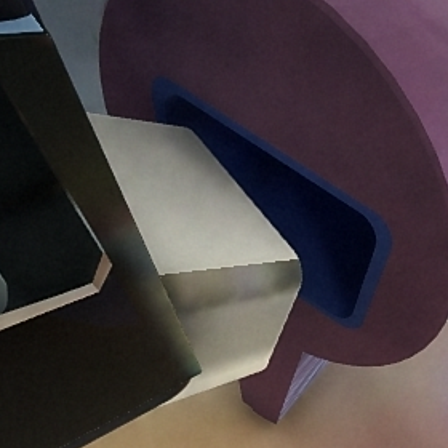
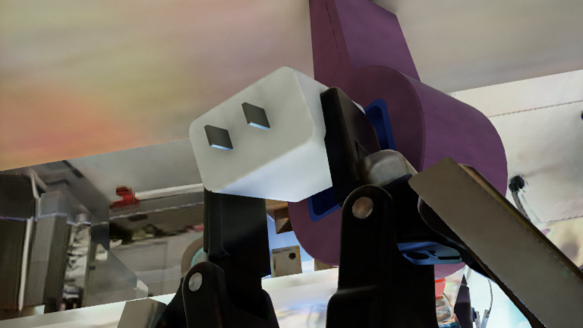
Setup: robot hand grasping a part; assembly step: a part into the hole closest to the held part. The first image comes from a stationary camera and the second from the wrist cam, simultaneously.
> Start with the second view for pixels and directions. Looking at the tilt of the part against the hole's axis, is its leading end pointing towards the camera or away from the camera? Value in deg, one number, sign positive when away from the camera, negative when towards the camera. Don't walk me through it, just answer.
+27.0

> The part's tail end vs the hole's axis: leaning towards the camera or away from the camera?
towards
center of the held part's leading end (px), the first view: (224, 247)
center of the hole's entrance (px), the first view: (266, 219)
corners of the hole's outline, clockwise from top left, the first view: (160, 83), (383, 224), (348, 325), (182, 215)
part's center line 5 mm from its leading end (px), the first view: (192, 249)
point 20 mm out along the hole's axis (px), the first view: (169, 284)
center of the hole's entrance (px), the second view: (345, 162)
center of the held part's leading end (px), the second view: (325, 154)
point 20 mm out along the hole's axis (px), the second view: (300, 148)
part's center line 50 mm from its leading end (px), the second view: (243, 129)
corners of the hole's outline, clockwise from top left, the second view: (306, 158), (379, 100), (393, 168), (314, 220)
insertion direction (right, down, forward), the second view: [0.81, 0.24, 0.54]
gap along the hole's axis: 9 mm
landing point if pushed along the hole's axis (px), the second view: (345, 161)
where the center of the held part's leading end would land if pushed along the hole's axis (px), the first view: (265, 220)
